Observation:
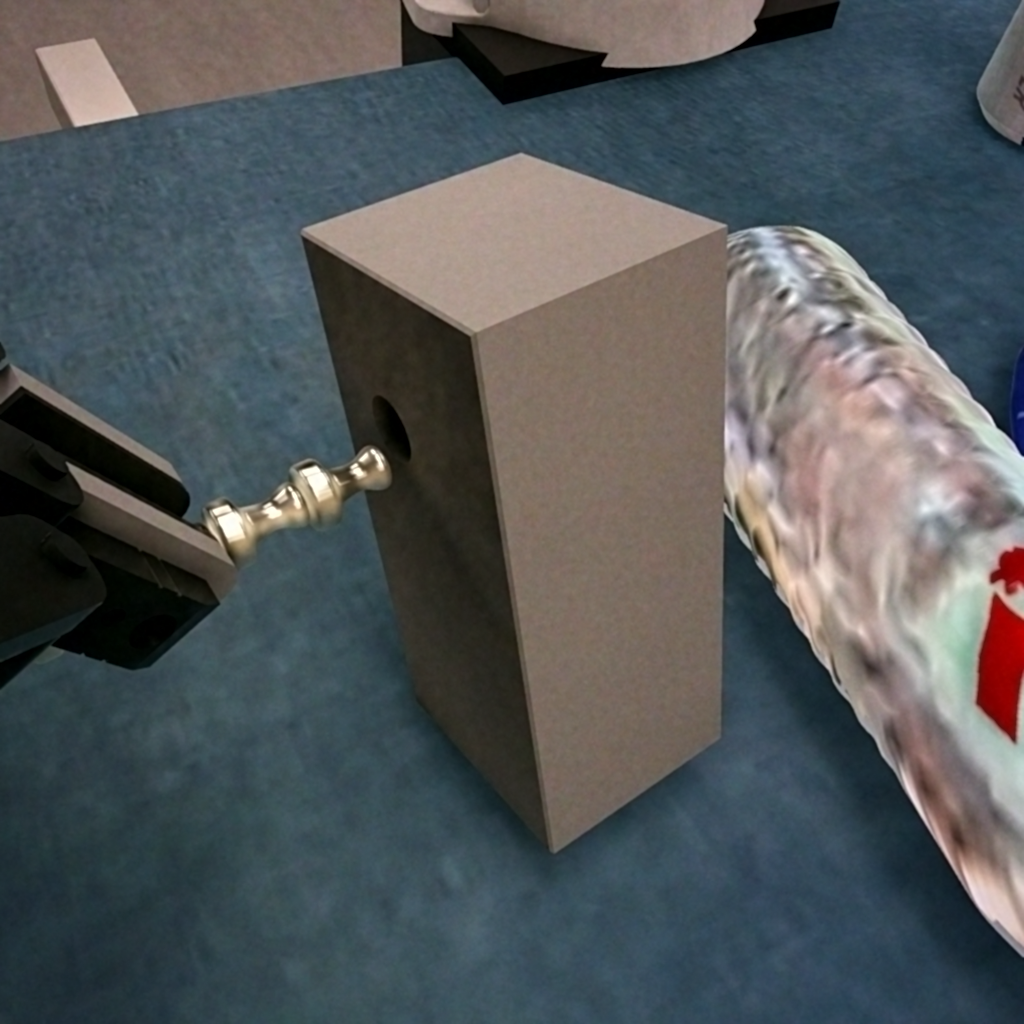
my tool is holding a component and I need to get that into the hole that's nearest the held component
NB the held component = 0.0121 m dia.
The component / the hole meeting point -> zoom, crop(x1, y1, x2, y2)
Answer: crop(160, 290, 470, 600)
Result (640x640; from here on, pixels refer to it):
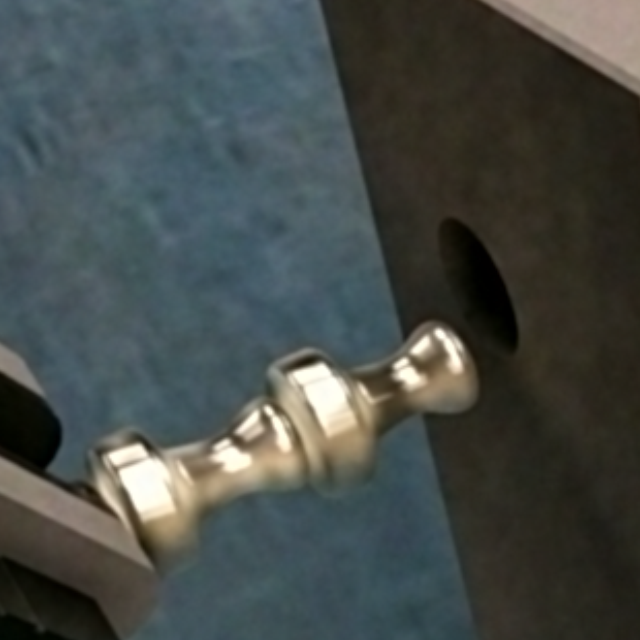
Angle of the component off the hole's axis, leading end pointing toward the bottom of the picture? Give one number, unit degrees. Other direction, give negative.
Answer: 1
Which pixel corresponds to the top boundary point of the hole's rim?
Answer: (444, 218)
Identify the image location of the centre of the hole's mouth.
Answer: (477, 288)
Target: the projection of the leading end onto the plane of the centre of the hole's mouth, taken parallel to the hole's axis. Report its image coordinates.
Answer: (495, 343)
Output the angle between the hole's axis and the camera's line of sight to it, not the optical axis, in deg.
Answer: 70
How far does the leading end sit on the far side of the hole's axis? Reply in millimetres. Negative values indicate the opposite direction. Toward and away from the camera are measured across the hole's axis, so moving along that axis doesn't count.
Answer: 2
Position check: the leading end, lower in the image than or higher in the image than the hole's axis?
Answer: Lower
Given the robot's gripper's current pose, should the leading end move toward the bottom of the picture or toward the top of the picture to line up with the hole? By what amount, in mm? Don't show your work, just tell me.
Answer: 5 mm up
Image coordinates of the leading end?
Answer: (464, 358)
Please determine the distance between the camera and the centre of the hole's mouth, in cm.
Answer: 18.0 cm
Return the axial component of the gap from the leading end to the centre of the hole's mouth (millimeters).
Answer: 3
